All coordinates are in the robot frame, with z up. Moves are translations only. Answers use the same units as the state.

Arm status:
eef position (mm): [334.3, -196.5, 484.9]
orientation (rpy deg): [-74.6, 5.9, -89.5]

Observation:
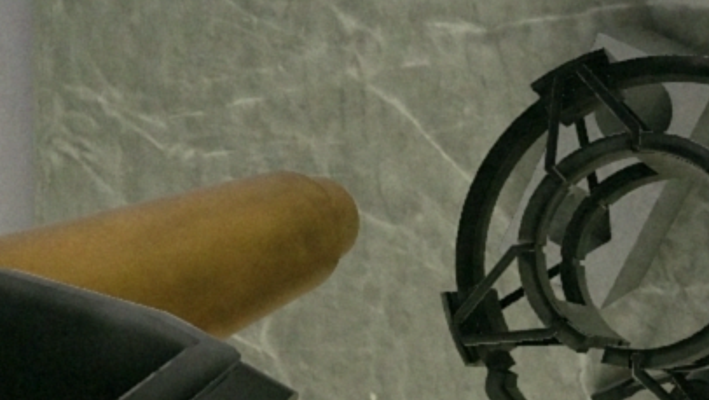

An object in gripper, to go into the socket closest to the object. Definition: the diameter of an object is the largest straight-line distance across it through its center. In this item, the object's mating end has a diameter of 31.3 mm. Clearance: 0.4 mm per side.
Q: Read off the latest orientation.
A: [-74.6, 5.9, -89.5]
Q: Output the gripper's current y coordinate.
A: -196.5
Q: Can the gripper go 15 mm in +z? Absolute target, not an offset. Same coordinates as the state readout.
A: [334.3, -196.5, 499.9]
